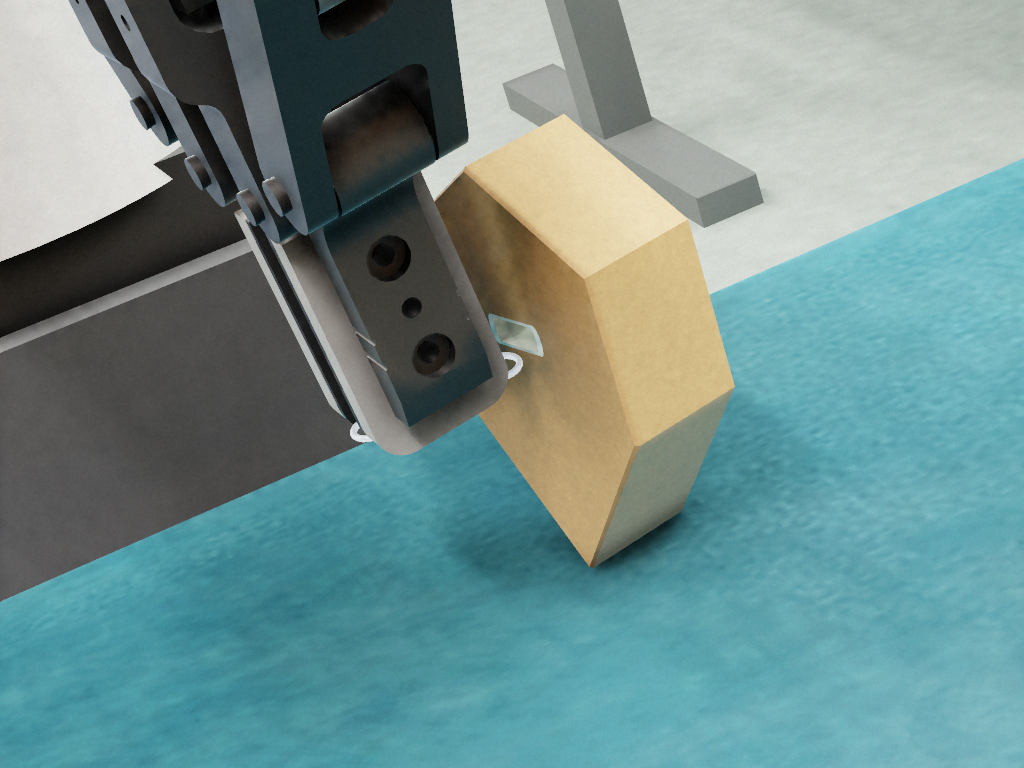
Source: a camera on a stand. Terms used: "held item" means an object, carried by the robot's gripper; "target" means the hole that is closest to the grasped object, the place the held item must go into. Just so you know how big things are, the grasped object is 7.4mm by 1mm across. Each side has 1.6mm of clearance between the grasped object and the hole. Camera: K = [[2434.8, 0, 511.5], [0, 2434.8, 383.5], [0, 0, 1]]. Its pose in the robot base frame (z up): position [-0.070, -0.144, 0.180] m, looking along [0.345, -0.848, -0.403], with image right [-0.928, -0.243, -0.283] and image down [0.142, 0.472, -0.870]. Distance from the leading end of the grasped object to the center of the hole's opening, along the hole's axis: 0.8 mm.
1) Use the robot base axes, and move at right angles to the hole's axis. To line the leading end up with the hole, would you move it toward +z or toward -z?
+z

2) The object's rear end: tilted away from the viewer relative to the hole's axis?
Yes

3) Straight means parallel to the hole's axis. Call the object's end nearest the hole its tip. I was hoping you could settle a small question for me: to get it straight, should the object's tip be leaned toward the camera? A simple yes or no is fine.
No

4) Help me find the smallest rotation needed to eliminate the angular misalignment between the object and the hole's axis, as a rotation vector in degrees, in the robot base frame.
[1, -1, 11]

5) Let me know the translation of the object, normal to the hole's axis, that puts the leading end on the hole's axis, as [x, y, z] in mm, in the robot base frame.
[0.5, -0.4, 3.2]

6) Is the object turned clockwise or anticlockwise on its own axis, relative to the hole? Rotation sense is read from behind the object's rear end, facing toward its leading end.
Clockwise

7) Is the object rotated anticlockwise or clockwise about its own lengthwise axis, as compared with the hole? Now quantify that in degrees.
6° clockwise

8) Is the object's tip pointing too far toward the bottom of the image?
Yes

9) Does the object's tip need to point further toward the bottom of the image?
No

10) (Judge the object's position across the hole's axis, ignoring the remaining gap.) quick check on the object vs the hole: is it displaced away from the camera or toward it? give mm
away from the camera, 1 mm

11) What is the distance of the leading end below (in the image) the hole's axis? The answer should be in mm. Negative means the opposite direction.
+3

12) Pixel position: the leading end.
[519, 357]

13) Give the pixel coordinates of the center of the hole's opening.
[515, 334]

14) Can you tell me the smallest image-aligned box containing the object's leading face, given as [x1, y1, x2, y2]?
[510, 348, 529, 365]

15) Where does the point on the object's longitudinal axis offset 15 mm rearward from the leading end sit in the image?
[431, 400]

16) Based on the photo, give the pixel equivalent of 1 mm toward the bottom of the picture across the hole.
6.8

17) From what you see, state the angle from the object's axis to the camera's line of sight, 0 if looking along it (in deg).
73

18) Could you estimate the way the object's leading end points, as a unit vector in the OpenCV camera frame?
[0.86, -0.43, 0.28]

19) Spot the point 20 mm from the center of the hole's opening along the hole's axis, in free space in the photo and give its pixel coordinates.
[408, 396]

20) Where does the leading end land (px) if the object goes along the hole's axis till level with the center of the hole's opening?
[523, 354]
